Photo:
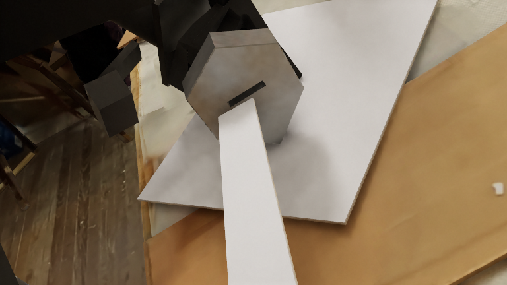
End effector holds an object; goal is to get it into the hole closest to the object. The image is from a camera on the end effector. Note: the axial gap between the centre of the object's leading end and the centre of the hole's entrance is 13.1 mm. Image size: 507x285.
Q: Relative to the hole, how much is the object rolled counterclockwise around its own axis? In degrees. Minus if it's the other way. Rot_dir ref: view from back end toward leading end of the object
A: -1
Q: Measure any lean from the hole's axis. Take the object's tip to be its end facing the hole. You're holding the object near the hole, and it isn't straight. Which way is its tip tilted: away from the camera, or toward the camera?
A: away
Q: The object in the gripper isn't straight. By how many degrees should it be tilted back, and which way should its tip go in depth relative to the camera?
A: 11°, tip toward the camera
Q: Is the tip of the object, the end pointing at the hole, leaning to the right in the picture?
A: Yes
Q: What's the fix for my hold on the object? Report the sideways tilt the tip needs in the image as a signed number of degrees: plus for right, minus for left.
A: -4°
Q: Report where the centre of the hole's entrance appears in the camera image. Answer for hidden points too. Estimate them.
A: (246, 93)
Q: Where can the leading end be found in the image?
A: (236, 108)
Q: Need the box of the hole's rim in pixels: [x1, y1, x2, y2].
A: [226, 80, 266, 107]
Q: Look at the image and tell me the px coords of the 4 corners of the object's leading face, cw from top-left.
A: (218, 117), (252, 97), (254, 100), (220, 120)
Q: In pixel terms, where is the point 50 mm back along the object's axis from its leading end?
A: (241, 146)
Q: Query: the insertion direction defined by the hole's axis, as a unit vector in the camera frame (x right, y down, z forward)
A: [-0.21, -0.56, 0.80]
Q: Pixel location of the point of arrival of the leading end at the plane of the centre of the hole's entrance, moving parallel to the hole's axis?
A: (232, 98)
